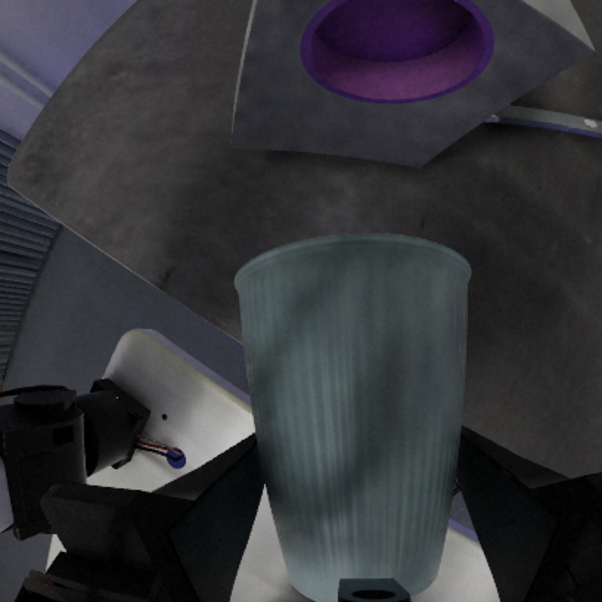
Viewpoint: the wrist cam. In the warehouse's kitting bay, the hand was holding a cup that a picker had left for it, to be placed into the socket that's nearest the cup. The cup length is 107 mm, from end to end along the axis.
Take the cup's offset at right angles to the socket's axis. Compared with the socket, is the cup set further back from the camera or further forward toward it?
Further forward
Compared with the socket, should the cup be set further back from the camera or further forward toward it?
Further back
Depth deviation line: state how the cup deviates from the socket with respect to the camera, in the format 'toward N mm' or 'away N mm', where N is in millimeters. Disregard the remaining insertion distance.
toward 12.7 mm
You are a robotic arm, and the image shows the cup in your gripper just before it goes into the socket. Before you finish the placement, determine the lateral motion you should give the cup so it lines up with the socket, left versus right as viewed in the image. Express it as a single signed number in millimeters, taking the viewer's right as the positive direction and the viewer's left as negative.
+25.9 mm
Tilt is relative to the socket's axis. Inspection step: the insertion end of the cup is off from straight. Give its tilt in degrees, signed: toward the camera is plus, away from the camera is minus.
-8°
